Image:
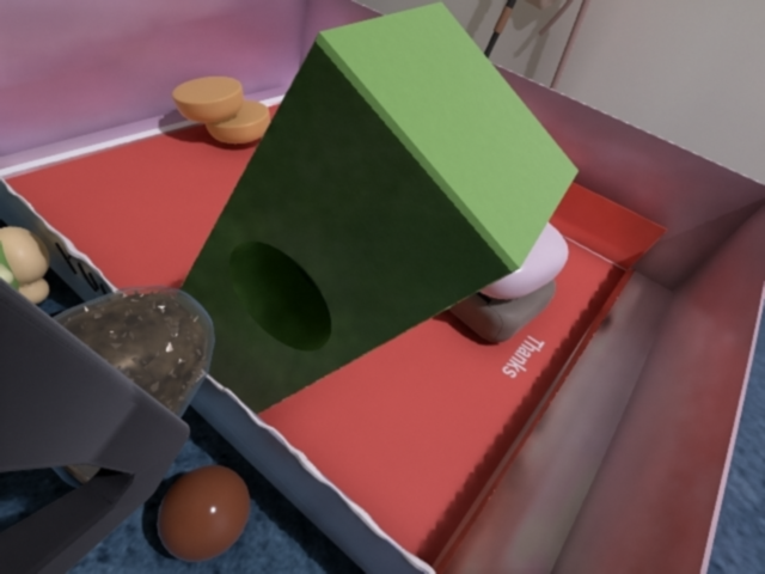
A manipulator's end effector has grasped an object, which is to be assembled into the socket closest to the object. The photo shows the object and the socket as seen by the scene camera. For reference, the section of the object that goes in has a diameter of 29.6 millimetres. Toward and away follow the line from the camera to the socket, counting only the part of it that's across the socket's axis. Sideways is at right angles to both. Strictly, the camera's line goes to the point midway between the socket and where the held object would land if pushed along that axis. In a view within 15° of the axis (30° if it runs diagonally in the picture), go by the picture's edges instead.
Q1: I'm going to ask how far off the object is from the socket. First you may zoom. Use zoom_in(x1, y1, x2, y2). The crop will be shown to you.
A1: zoom_in(0, 100, 330, 430)
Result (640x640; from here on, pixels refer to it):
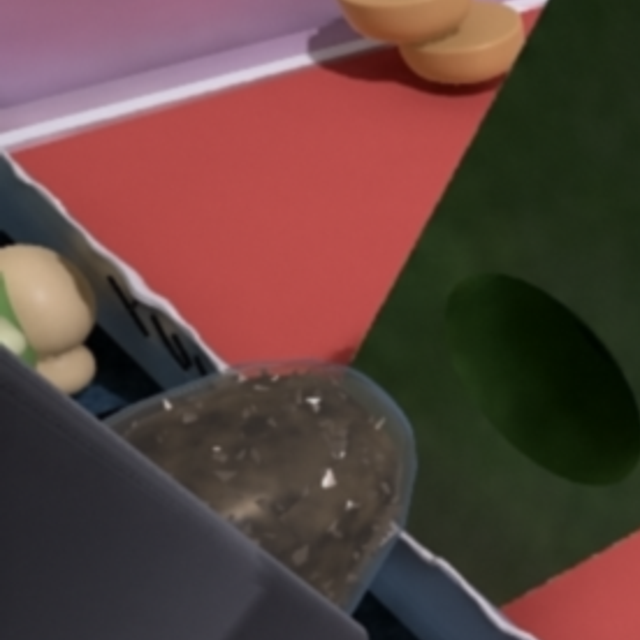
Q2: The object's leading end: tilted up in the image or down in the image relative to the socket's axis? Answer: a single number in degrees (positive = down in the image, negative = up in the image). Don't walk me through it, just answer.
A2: -3.8
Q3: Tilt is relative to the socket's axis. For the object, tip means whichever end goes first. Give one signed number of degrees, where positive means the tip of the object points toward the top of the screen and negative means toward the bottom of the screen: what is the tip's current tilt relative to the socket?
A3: 3.8
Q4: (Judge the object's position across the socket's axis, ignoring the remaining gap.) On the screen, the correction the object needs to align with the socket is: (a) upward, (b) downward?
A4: (b) downward
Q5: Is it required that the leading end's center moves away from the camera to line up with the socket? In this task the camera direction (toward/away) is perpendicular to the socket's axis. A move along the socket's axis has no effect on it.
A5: no
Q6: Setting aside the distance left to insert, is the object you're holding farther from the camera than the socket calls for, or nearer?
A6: Farther
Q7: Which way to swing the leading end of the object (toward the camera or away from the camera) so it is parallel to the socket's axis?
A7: away
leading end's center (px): [374, 406]
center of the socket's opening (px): [539, 385]
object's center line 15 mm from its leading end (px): [258, 502]
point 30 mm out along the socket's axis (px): [334, 555]
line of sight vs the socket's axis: 58.3°
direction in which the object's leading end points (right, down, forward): [0.52, -0.61, 0.60]
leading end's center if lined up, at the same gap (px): [446, 463]
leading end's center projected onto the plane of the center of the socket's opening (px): [472, 336]
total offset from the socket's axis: 10.6 mm
